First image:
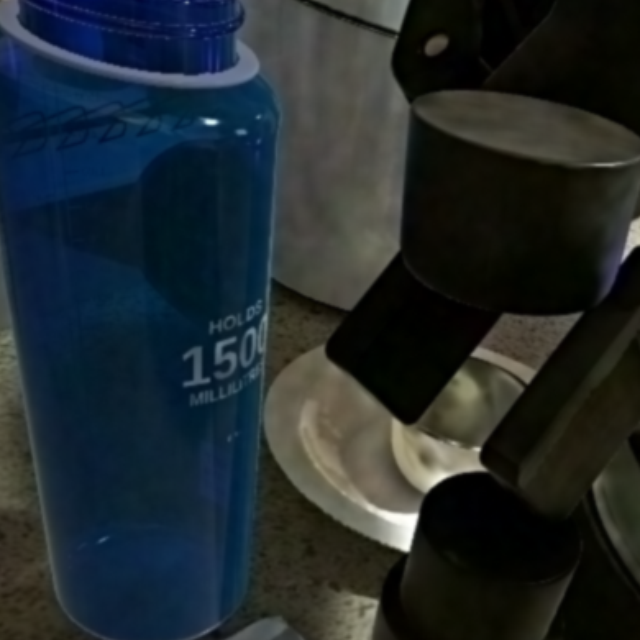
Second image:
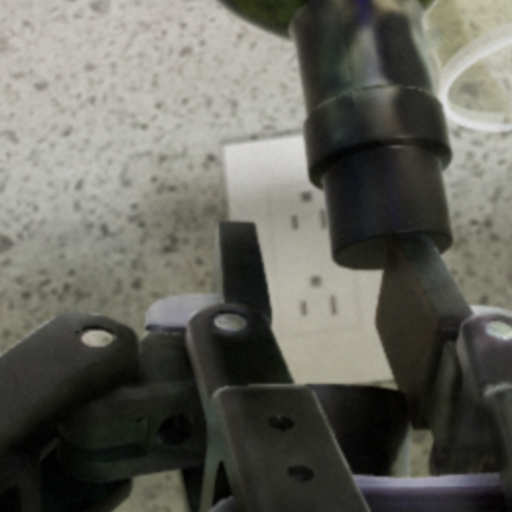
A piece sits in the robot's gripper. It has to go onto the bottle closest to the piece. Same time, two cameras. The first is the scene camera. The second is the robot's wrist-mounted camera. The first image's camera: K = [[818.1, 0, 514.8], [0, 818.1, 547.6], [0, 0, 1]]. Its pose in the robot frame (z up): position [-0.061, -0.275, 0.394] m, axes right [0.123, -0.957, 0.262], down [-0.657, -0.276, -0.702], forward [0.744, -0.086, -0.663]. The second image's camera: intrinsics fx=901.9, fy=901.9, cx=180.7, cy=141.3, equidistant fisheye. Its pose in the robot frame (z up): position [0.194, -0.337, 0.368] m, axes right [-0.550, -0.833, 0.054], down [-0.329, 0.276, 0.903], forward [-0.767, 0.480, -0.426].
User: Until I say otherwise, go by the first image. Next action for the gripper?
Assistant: Swing the piece's tail end 6° right and 2° closer to the camera, pivoting on its leading end. Move the piece 10.1 mm right and 18.7 mm closer to the camera. Then push it straight on.
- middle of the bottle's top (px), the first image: (503, 523)
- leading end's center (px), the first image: (507, 270)
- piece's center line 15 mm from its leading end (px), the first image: (525, 156)
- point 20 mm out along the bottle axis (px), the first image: (541, 413)
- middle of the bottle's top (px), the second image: (393, 252)
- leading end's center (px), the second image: (324, 395)
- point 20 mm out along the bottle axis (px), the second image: (406, 351)
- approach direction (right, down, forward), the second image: [-0.05, -0.90, 0.43]
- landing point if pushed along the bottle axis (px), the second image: (308, 241)
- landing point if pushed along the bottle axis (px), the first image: (462, 433)
